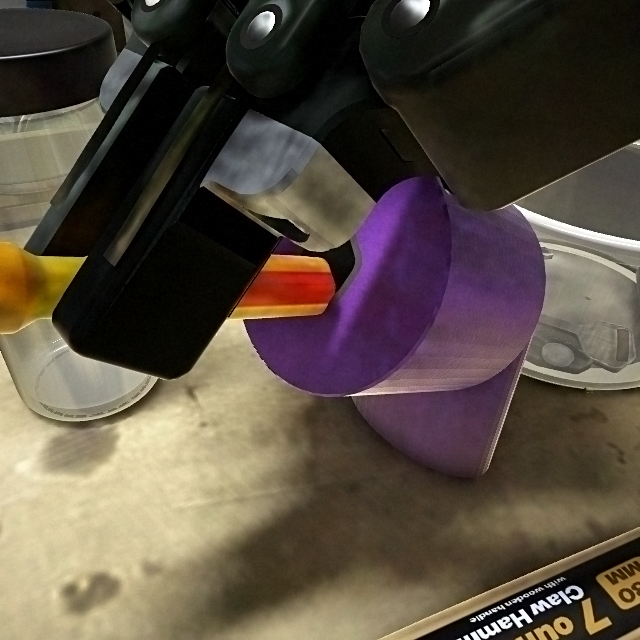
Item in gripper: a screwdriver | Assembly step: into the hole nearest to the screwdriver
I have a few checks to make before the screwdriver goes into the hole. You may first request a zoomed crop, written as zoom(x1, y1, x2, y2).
zoom(180, 210, 400, 430)
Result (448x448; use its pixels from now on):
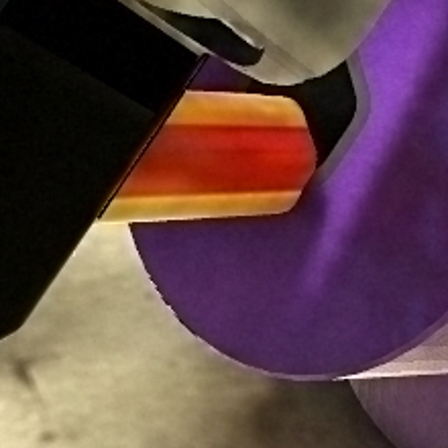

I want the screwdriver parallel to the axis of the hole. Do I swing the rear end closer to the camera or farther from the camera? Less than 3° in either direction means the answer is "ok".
ok

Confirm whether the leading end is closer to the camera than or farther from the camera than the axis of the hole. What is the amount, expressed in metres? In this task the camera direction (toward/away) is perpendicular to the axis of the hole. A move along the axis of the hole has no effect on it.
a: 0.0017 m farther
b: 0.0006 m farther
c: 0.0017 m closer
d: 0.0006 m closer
c

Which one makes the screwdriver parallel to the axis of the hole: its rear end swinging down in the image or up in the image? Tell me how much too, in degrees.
Up, 7°

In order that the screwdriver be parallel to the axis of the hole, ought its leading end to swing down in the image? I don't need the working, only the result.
Yes
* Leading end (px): (277, 153)
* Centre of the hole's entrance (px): (298, 102)
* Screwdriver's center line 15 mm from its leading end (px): (158, 154)
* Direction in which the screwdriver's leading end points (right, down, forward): [0.68, -0.05, 0.73]
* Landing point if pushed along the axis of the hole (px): (300, 157)
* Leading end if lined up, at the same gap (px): (275, 97)
